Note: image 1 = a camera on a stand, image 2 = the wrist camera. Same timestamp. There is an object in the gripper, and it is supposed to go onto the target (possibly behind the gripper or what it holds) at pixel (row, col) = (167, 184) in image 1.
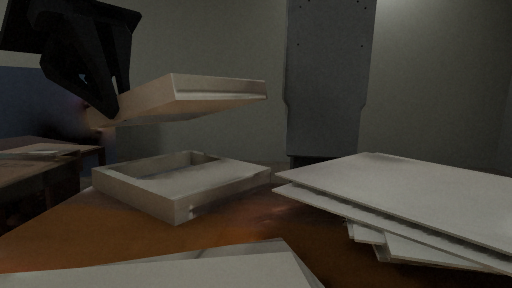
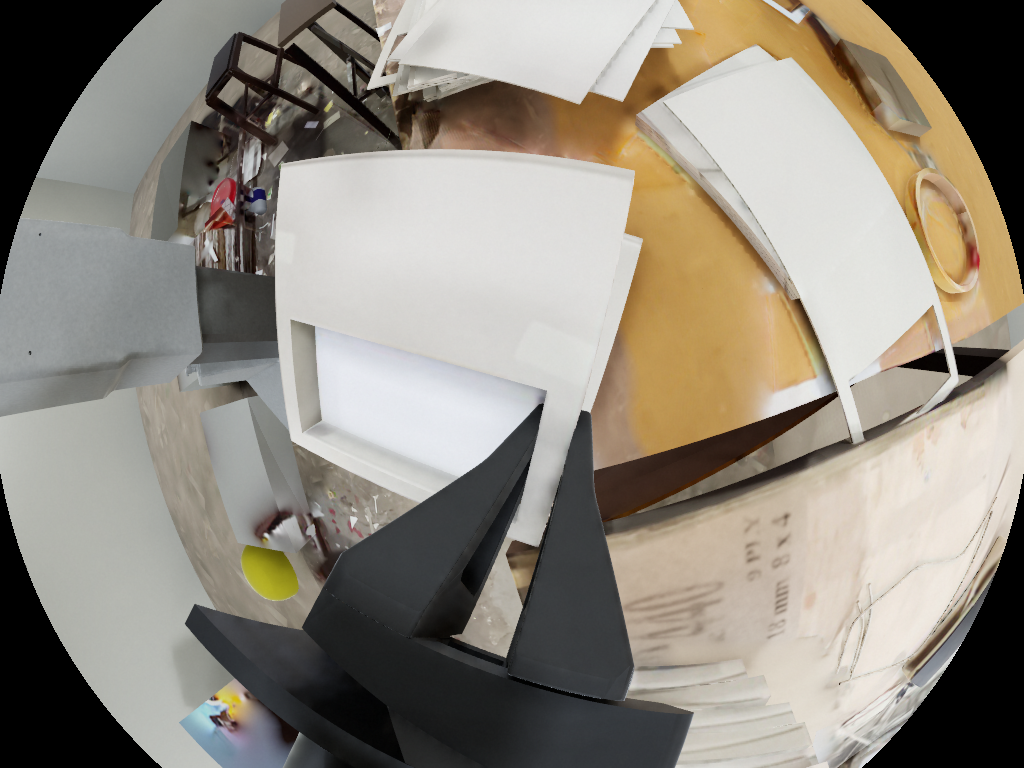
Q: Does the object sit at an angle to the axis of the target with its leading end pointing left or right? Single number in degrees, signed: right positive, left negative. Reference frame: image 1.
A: +10
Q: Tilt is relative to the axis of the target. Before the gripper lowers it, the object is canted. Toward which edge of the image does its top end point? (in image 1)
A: Left
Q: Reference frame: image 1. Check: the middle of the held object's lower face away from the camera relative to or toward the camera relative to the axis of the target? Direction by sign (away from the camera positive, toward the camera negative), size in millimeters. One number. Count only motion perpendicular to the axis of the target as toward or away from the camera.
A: +9.2
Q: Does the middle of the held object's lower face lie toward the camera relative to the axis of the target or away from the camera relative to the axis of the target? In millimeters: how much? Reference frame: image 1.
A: Away, 9.2 mm
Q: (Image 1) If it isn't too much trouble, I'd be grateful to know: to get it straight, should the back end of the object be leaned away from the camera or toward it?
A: Toward
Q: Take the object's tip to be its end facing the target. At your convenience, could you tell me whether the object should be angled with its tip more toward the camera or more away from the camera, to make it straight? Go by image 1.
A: Away
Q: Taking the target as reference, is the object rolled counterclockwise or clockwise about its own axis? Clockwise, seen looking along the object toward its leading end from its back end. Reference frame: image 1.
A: Counterclockwise
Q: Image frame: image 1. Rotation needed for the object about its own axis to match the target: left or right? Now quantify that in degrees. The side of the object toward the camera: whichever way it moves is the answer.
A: Left, 3°
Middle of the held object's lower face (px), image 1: [183, 113]
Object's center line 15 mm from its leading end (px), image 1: [180, 97]
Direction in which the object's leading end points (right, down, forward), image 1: [0.19, 0.98, 0.03]
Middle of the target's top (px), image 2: [487, 324]
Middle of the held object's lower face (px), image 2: [421, 333]
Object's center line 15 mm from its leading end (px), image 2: [397, 344]
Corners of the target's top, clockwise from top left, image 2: [420, 192], [644, 238], [565, 482], [364, 401]
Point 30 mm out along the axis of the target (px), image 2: [464, 320]
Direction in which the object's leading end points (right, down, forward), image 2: [0.30, -0.36, 0.88]
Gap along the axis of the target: 51.5 mm
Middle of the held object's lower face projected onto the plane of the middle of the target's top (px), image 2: [472, 336]
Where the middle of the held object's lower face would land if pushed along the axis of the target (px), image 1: [184, 165]
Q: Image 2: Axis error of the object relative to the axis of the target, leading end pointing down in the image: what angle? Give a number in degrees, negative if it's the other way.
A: -15
